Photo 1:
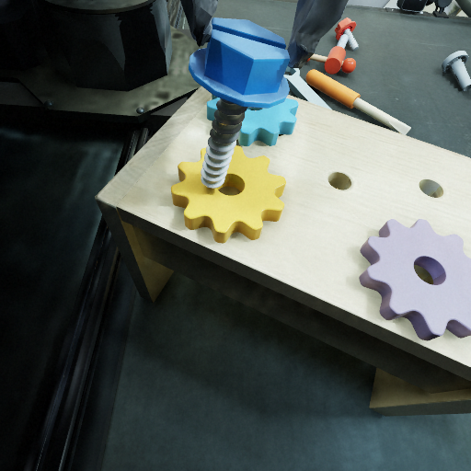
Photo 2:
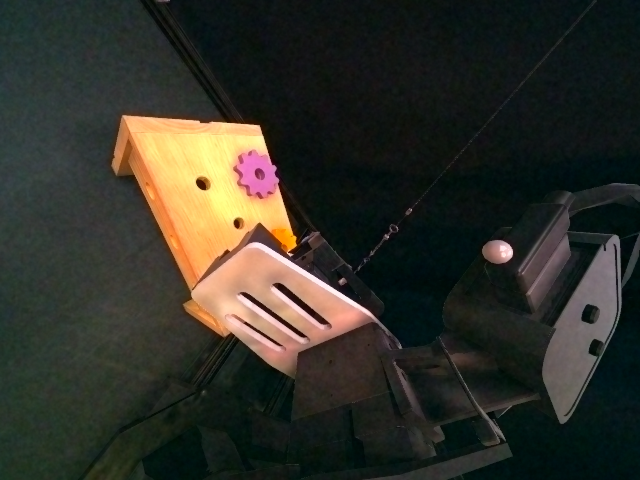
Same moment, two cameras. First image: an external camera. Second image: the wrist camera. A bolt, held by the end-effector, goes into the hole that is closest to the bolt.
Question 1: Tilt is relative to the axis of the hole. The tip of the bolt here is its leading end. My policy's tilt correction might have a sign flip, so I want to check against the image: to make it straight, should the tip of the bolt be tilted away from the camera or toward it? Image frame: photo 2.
The tip should be tilted toward the camera.

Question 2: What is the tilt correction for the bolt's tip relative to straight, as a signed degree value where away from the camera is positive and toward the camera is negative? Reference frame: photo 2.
-11°

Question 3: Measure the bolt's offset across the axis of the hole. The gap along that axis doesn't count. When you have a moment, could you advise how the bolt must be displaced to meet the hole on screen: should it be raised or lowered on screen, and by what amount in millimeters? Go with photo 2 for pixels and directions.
Raised, 4 mm

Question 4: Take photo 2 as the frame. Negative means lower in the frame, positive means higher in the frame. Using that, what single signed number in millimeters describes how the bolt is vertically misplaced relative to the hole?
-4 mm

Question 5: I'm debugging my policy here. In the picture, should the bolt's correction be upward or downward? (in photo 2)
Upward

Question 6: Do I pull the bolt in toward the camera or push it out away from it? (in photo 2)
Pull it in toward the camera, 8 mm.
